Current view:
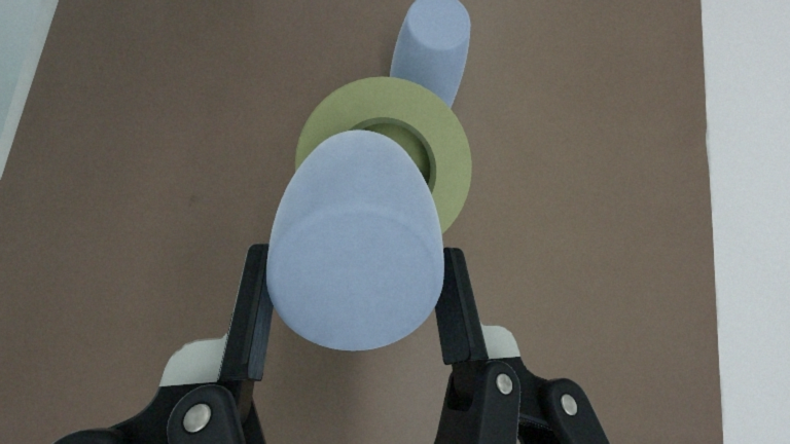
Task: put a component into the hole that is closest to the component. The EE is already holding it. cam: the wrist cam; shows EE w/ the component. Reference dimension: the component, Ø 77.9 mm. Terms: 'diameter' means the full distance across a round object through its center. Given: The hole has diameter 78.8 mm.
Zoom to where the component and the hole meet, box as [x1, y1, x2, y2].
[150, 30, 430, 310]
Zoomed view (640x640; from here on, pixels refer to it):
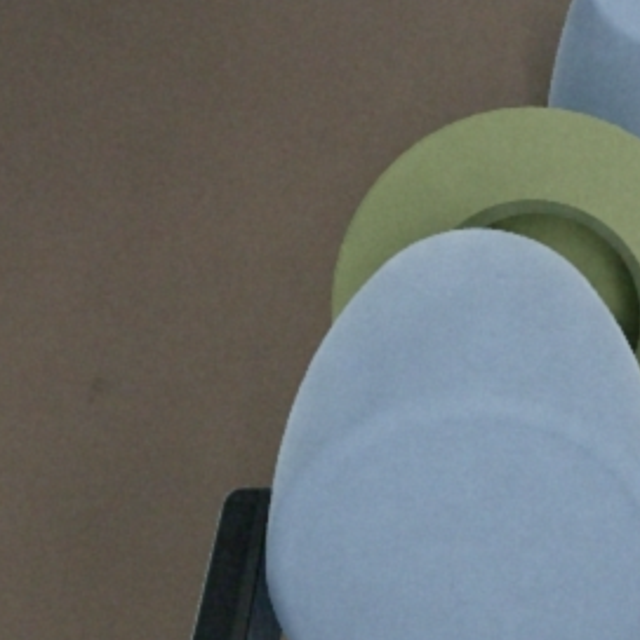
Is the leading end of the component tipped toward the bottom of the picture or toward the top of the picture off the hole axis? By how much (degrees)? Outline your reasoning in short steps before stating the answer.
Leading end at x=483, y=370
50 mm back along its center line: x=481, y=433
If it were straight, that would be at x=453, y=402
The difference has a component of 32.2 px toward the bottom of the picture
At about 4.61 px/mm, that's 32.2 / 4.61 = 7.0 mm
Its back end leans asin(7.0 / 50) = 8° that way, so its leading end points toward the top of the picture
Final answer: 8° up
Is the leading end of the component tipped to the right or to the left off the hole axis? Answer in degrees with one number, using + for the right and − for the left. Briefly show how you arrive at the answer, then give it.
Leading end at x=483, y=370
50 mm back along its center line: x=481, y=433
If it were straight, that would be at x=453, y=402
The difference has a component of 25.8 px to the right
At about 4.72 px/mm, that's 25.8 / 4.72 = 5.5 mm
Its back end leans asin(5.5 / 50) = 6° that way, so its leading end points to the left
Final answer: -6
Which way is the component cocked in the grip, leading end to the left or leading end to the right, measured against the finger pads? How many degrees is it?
5° right
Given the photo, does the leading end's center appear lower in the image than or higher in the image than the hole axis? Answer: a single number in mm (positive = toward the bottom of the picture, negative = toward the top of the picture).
10.3
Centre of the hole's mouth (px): x=533, y=328
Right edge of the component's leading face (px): x=615, y=366
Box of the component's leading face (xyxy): [343, 229, 615, 490]
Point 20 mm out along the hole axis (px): x=530, y=333
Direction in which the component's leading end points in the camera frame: [-0.11, -0.38, 0.92]
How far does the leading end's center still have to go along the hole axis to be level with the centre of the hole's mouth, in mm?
Can't tell exactly from nearly end-on: about 20 to 41 mm. A look from the side would help.
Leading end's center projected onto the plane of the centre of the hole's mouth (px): x=492, y=360
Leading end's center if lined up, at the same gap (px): x=529, y=334
